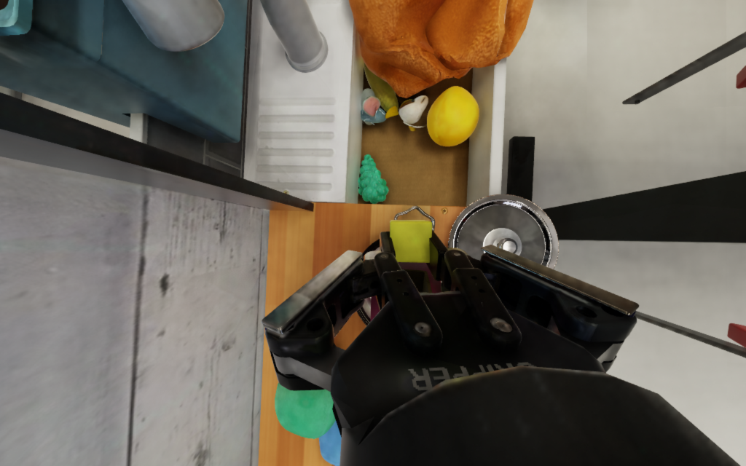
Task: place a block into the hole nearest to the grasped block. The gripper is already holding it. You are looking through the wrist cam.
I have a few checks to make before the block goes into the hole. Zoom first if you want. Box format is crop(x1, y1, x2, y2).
crop(350, 200, 460, 310)
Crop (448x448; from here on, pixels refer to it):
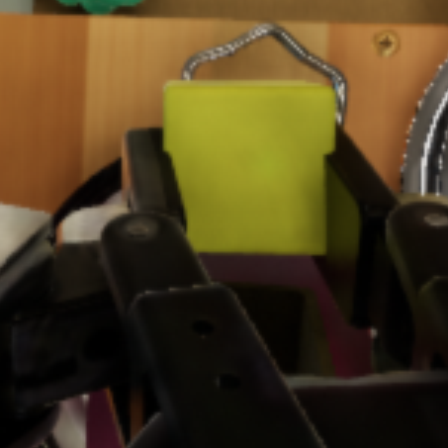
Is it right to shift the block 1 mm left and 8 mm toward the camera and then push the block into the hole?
Not yet. Tilt the block's back end 3° right and 11° toward the camera, pivoting on its leading end. Roll it 2° clockwise, as seen from its back end. Then make that move, and slide it straight in.
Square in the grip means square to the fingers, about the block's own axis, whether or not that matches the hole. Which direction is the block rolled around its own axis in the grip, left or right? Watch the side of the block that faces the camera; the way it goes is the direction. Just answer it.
left
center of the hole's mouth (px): (225, 323)
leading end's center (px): (240, 237)
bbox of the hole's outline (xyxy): [132, 279, 323, 378]
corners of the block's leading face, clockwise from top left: (162, 221), (306, 224), (333, 257), (161, 253)
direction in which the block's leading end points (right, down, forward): [0.00, 1.00, 0.09]
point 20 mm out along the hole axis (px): (233, 223)
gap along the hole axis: 14 mm
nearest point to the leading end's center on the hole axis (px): (230, 253)
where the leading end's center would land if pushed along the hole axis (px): (234, 306)
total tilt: 12°
